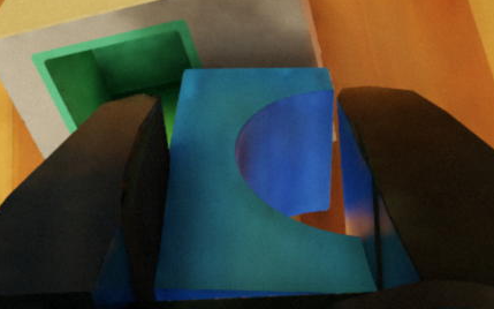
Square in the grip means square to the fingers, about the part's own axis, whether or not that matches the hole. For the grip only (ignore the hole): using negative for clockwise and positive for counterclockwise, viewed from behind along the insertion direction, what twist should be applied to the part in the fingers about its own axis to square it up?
5°

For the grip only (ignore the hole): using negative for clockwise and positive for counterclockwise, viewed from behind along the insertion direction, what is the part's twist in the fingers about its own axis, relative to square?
-5°

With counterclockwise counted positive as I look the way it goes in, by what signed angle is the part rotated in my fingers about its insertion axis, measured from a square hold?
-5°

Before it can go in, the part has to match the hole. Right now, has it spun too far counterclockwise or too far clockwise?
clockwise

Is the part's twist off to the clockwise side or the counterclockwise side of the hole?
clockwise

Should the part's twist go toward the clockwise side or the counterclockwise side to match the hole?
counterclockwise

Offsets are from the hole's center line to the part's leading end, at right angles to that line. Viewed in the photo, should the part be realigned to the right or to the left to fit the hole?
Left

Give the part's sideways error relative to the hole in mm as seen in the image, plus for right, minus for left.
+27 mm

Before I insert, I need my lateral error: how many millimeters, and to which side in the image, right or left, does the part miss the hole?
27 mm, right

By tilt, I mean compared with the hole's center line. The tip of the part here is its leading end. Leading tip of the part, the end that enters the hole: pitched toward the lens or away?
Away

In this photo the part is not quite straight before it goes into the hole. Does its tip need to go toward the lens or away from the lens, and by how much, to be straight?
Toward the lens, 8°
